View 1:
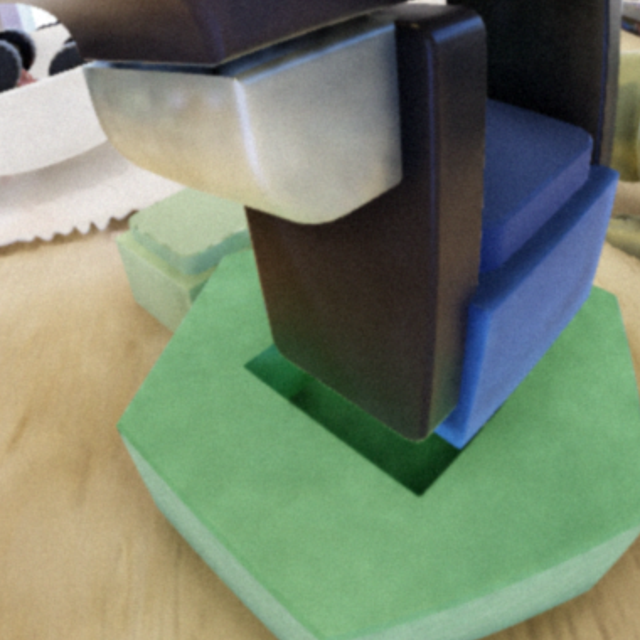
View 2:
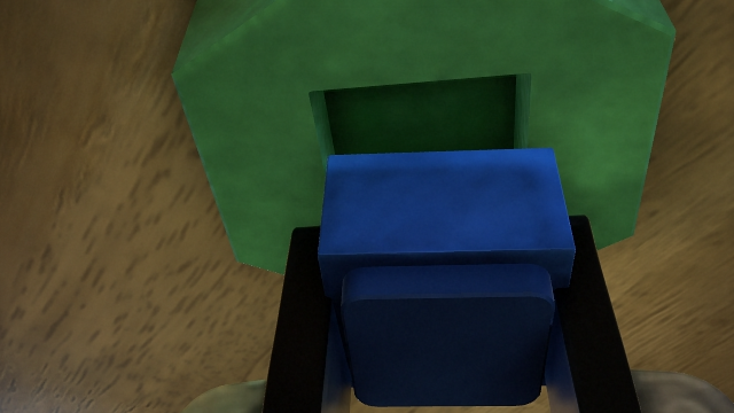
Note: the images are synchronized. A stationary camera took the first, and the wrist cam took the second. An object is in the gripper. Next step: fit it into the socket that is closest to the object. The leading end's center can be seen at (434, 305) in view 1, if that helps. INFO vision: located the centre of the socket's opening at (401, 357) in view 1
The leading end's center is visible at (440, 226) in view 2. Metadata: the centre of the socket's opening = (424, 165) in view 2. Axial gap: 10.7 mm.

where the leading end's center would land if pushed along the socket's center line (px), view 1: (428, 362)
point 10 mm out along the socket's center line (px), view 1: (404, 304)
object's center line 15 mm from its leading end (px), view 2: (443, 303)
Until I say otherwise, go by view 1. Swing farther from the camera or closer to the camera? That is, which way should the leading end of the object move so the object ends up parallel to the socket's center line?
closer
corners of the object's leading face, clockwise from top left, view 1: (264, 313), (413, 212), (589, 296), (459, 451)
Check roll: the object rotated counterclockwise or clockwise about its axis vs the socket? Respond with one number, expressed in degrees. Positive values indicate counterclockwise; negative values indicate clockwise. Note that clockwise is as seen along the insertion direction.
-2
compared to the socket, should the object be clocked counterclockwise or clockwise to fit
counterclockwise
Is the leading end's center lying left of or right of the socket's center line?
right
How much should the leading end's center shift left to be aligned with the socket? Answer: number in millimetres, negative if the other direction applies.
4.1
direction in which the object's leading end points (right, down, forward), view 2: [0.04, -0.71, 0.70]
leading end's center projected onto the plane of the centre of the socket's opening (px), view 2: (436, 181)
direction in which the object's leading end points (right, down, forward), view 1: [0.18, 0.76, 0.62]
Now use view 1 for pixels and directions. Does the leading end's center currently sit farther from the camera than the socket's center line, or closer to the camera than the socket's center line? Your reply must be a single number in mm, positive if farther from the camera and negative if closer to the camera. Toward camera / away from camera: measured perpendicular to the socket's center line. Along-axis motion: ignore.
-0.6
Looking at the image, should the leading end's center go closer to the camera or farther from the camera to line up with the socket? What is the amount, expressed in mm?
0.6 mm farther
